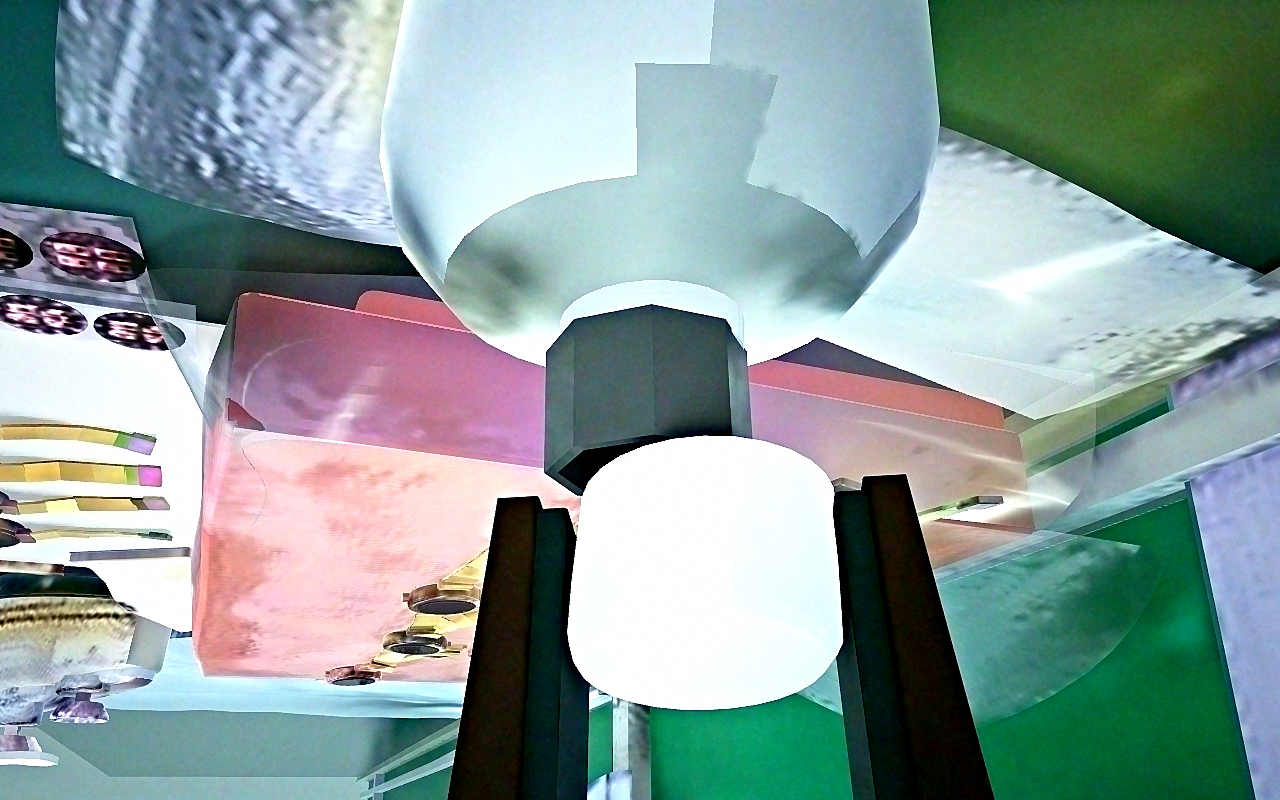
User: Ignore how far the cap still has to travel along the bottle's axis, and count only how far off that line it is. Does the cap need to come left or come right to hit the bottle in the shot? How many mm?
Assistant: Left, 6.2 mm
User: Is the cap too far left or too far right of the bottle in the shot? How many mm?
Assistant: Right, 6.2 mm
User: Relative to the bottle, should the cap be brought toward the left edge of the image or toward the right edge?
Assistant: It should be brought toward the left edge.
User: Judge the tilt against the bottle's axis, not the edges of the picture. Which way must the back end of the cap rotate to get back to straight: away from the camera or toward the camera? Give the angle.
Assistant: Away from the camera, 14°
